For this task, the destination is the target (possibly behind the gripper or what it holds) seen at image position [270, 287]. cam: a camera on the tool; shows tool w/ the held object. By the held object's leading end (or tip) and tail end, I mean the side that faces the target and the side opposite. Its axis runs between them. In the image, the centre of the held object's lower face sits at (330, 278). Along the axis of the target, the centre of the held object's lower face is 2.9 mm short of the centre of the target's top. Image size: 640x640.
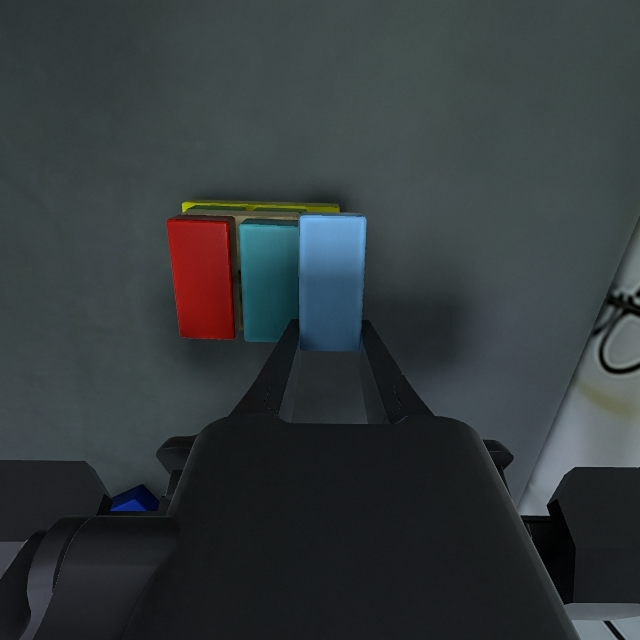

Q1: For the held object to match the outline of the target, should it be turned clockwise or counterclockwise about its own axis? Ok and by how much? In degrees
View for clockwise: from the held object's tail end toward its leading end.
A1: 1 degree clockwise
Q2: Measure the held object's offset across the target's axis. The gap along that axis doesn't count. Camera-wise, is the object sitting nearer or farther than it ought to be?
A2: nearer
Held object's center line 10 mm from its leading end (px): (330, 284)
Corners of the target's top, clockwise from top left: (237, 223), (301, 225), (299, 344), (243, 342)
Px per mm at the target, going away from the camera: 2.1
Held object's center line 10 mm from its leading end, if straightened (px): (330, 286)
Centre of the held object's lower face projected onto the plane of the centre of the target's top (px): (330, 276)
